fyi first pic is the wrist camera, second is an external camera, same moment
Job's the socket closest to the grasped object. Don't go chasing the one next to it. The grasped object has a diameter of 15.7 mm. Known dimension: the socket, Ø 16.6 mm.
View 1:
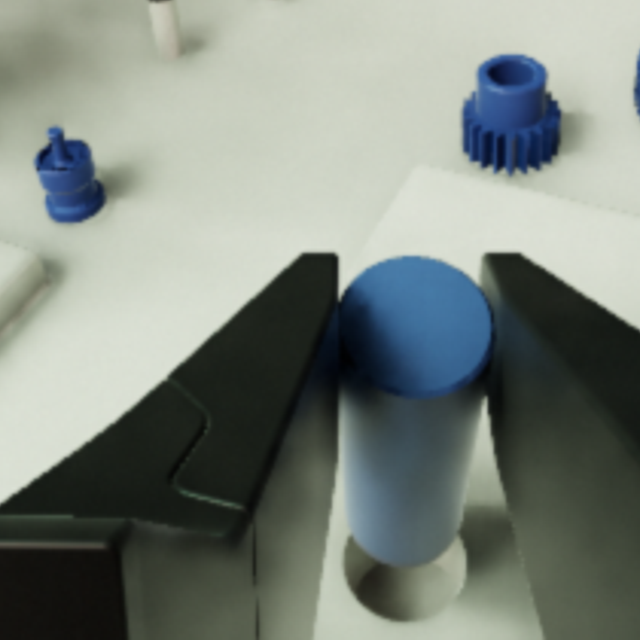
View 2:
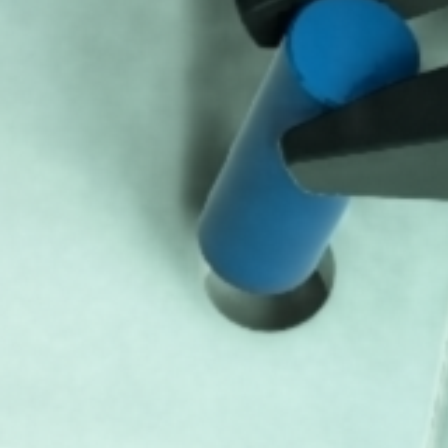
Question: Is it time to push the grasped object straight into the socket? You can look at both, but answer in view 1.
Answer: No. Swing the grasped object's top 3° left and 12° away from the camera, pivoting on its bottom. Shift the grasped object 1.5 mm toward the camera. Then slide it straight in.
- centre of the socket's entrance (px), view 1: (404, 559)
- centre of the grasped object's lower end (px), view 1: (403, 506)
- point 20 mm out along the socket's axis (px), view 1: (397, 474)
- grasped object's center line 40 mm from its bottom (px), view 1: (412, 364)
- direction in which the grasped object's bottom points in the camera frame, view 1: [0.05, 0.68, 0.73]
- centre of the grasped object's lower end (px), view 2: (258, 239)
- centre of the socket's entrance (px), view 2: (267, 268)
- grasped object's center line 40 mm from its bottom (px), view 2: (335, 87)
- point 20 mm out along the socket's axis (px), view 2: (273, 211)
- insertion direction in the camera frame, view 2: [-0.04, 0.34, 0.94]
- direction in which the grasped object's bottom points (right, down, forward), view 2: [-0.23, 0.43, 0.87]
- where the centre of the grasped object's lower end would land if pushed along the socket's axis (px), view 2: (255, 268)
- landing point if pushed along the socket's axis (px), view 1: (406, 549)
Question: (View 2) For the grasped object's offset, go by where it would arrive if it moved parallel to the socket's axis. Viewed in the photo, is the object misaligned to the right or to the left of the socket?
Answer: Left
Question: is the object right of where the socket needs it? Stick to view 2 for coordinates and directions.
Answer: no
